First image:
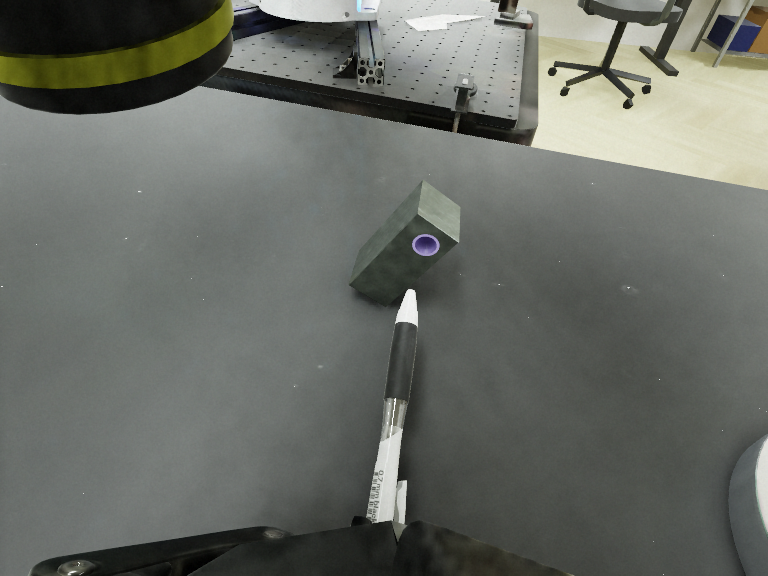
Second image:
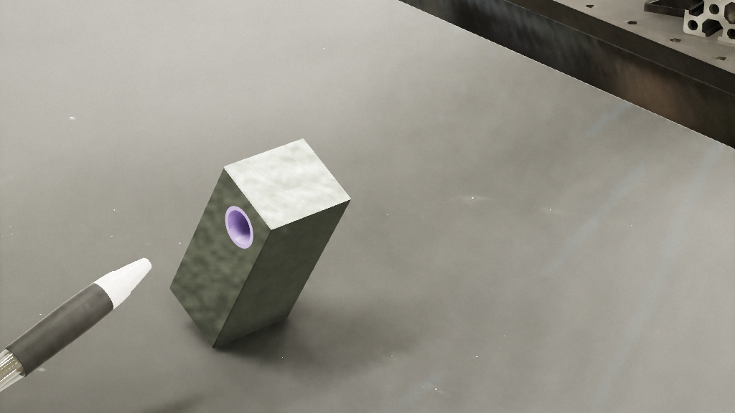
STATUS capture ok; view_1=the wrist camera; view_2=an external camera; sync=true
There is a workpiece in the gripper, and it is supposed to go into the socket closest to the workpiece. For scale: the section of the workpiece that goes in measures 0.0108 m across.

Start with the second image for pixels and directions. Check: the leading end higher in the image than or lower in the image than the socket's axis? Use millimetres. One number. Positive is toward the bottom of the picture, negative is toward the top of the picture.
0.2
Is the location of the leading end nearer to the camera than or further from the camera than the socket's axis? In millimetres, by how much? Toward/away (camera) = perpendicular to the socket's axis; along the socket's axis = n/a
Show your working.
The second image: leading end at (147, 262), socket at (239, 227)
The first image: leading end at (411, 291), socket at (425, 245)
Let g be the gap along the axis, d the offset away from the second image's camera, and s the offset downward in the second image
s ≈ 0.2 mm
In the second image it looks 30.5 mm out along the axis: 0.83 g + 0.55 d = 30.5
In the first image it looks -4.2 mm across the axis (right is positive): -0.87 d + 0.49 s = -4.2
Solving: g = 33.5 mm, d = 4.9 mm
So: Further, 4.9 mm
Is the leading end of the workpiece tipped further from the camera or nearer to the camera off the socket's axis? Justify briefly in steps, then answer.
If it were straight, the workpiece would be seen about 60° from end-on
It's seen about 69° from end-on
Its tail end leans 69 - 60 = 9° further from the camera, so its leading end points nearer to the camera
So: Nearer
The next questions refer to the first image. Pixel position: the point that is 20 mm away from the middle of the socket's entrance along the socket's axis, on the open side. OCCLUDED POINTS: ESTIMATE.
(422, 270)
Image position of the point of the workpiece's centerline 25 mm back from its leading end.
(404, 339)
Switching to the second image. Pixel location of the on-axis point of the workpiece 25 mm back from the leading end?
(86, 308)
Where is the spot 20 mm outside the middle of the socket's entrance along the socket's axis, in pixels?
(189, 246)
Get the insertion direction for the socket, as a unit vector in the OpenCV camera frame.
[0.74, -0.29, 0.61]
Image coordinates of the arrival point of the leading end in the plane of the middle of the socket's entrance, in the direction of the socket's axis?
(231, 230)
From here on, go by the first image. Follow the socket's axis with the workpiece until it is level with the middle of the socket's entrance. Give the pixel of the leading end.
(417, 248)
